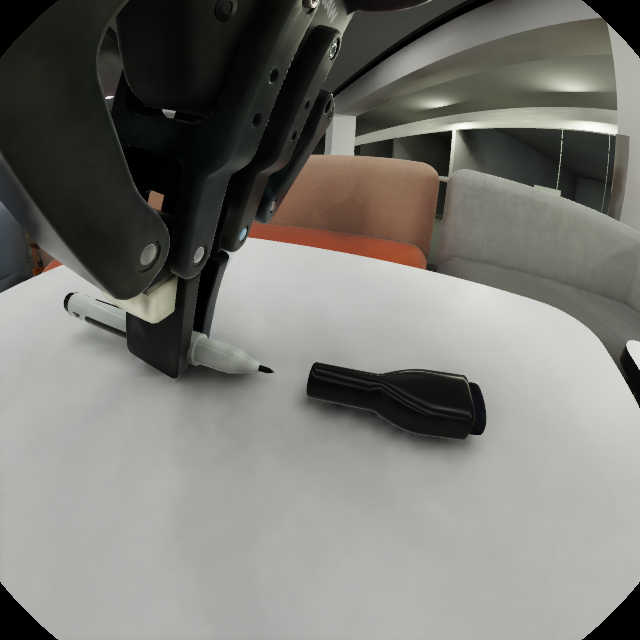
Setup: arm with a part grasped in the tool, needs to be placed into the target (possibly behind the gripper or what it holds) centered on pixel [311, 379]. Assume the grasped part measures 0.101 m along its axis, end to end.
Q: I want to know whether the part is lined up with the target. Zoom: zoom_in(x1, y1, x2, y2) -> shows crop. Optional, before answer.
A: zoom_in(180, 320, 360, 500)
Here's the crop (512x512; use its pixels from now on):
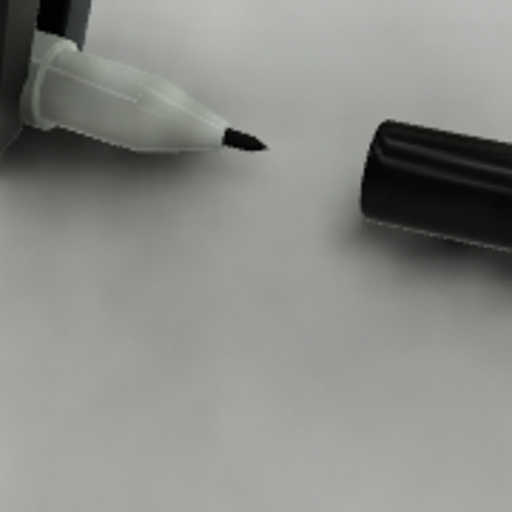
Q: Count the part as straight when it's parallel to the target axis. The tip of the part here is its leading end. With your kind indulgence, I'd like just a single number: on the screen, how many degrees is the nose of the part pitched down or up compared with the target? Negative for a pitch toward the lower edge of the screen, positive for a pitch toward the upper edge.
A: -2°
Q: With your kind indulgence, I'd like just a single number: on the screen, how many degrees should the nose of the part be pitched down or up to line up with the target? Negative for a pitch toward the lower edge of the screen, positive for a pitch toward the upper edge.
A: +2°
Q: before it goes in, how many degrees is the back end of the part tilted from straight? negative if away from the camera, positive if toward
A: +7°
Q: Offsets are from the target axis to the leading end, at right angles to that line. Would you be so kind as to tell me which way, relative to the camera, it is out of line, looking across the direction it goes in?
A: Away from the camera
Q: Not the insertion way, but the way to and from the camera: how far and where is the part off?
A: 3.4 mm too far from the camera
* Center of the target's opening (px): [374, 169]
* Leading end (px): [270, 149]
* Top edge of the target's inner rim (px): [383, 125]
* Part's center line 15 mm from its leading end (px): [140, 111]
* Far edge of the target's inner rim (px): [382, 171]
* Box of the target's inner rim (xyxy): [361, 126, 386, 211]
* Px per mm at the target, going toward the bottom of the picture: 10.3
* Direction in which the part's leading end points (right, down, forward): [0.97, 0.23, -0.10]
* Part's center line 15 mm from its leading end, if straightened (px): [146, 118]
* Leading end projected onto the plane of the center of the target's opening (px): [380, 174]
